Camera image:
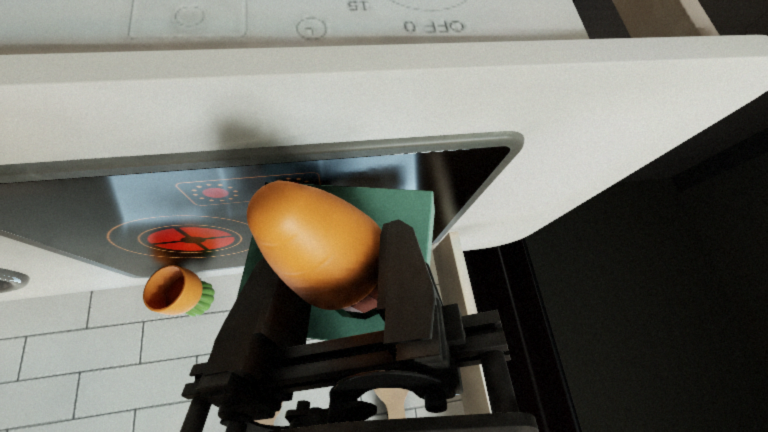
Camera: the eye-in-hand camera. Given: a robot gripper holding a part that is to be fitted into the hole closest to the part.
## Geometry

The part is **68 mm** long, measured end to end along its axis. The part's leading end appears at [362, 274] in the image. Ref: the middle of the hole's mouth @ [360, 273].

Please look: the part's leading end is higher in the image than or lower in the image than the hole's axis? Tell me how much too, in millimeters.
Lower, 0.9 mm

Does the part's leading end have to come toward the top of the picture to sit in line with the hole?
Yes

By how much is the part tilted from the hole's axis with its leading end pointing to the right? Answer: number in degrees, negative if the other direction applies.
9

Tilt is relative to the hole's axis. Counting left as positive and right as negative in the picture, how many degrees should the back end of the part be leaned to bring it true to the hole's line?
-9°

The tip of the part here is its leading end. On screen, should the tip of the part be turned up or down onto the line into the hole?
up

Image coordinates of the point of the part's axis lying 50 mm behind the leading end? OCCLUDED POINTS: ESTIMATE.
[300, 225]

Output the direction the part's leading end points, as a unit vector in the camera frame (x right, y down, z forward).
[0.31, 0.43, 0.85]

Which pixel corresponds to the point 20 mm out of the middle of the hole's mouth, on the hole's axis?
[348, 264]

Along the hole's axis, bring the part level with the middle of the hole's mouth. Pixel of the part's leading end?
[363, 275]
